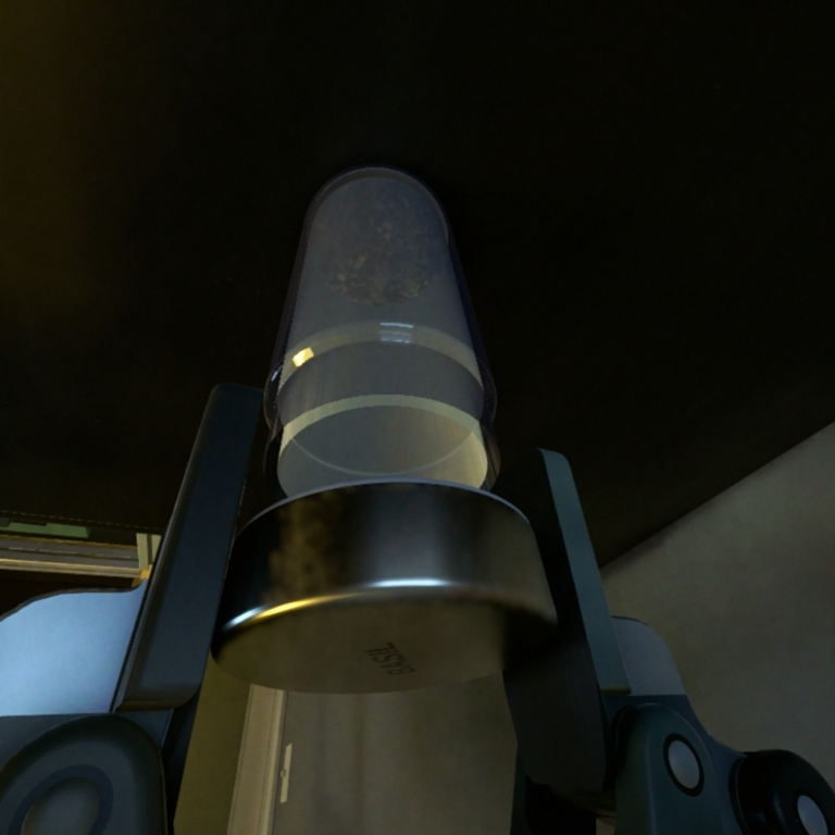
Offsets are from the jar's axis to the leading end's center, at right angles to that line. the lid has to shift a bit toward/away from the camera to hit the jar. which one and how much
toward, 2.3 mm
